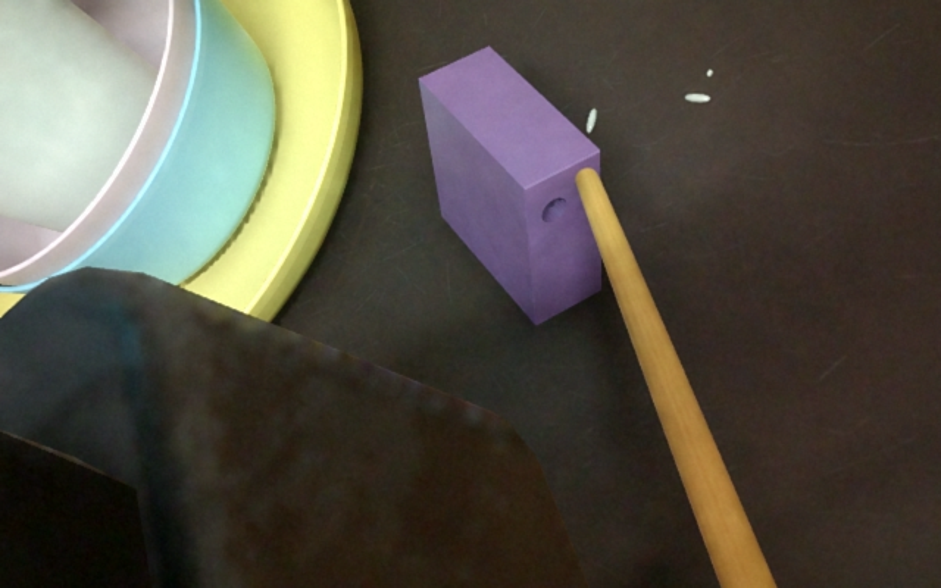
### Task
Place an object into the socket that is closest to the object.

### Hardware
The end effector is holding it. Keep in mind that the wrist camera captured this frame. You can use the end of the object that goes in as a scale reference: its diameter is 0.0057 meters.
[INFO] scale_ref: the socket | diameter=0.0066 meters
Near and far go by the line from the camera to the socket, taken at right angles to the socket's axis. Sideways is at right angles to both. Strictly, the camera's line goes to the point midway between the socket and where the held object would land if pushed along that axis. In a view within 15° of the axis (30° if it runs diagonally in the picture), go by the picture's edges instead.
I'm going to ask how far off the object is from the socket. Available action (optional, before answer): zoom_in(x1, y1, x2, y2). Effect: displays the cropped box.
zoom_in(500, 60, 680, 240)
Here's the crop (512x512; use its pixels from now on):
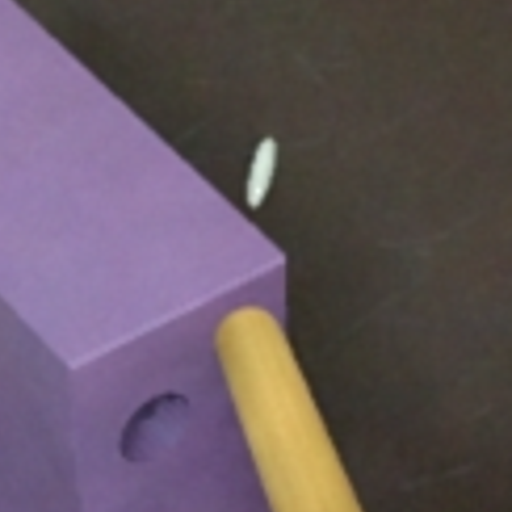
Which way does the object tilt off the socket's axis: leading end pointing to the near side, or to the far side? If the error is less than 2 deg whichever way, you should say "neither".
far side
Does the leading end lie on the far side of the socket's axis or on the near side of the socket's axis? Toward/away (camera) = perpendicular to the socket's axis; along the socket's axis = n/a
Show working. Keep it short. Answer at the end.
Leading end at (244, 329), socket at (155, 427)
Gap along the axis ≈ 1.2 mm
Pushed straight in, it lands at (235, 320)
Its miss has a component of 19.7 px to the near side
Scale that way ≈ 7.84 px/mm
Offset = 19.7 / 7.84 = 2.5 mm
Answer: near side
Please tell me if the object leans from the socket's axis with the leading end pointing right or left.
right
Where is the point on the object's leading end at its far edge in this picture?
(261, 351)
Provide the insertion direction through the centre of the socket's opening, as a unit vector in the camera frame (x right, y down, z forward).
[-0.52, -0.62, 0.59]
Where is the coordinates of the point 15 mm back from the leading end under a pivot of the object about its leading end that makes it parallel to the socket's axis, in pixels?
(363, 445)
